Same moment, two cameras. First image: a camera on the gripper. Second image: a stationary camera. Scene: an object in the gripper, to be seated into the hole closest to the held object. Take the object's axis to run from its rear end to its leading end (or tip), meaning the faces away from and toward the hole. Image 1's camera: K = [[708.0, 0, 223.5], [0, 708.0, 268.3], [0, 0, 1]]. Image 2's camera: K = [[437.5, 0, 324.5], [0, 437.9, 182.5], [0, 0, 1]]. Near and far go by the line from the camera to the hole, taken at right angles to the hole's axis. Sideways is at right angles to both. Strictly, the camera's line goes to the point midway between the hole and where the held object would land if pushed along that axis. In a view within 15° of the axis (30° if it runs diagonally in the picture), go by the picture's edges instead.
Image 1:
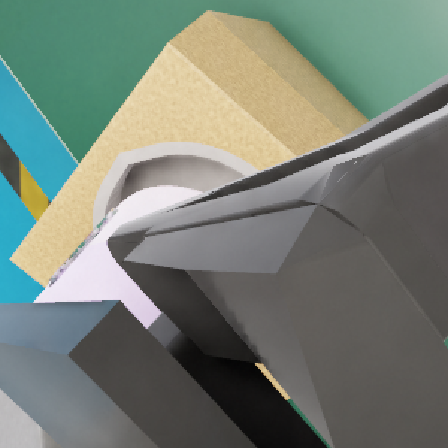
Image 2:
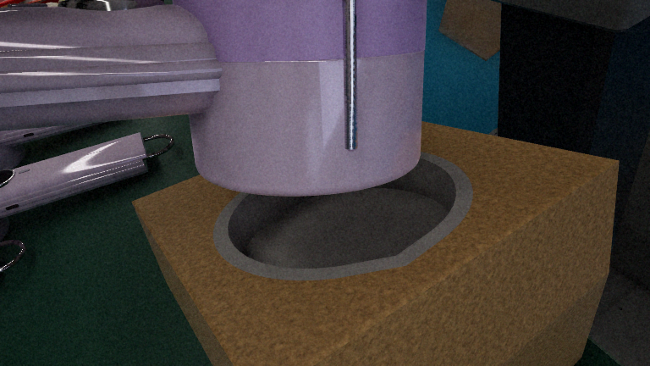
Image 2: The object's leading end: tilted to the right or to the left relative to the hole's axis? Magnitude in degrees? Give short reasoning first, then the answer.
Leading end at (308, 159)
30 mm back along its center line: (303, 51)
If it were straight, that would be at (284, 54)
The difference has a component of 19.0 px to the right
At about 3.77 px/mm, that's 19.0 / 3.77 = 5.0 mm
Its rear end leans asin(5.0 / 30) = 10° that way, so its leading end points to the left
Answer: 10° left

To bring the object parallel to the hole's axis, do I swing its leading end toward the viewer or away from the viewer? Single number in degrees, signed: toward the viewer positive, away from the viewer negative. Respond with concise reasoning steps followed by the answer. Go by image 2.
If it were straight, the object would be seen about 69° from end-on
It's seen about 74° from end-on
Its rear end leans 74 - 69 = 5° away from the viewer, so its leading end points toward the viewer
Answer: -5

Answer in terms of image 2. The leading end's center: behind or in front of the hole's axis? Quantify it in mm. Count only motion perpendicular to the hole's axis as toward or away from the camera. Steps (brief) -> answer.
Image 2: leading end at (308, 159), hole at (338, 198)
Image 1: leading end at (197, 265), hole at (195, 246)
Let g be the gap along the axis, d the offset away from image 2's camera, and s the offset to the right in image 2
s ≈ -6.2 mm
In image 2 it looks 13.0 mm out along the axis: 0.89 g + 0.45 d + 0.01 s = 13.0
In image 1 it looks 3.8 mm across the axis (right is positive): 0.79 d - 0.62 s = 3.8
Solving: g = 14.7 mm, d = -0.1 mm
Answer: 0.1 mm in front
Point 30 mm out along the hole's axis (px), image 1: (165, 295)
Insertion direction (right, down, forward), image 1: [0.28, -0.53, 0.80]
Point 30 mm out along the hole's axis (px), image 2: (319, 103)
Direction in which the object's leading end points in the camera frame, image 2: [0.03, 0.94, 0.33]
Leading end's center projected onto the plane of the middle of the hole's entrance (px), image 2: (319, 203)
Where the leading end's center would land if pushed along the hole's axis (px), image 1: (210, 242)
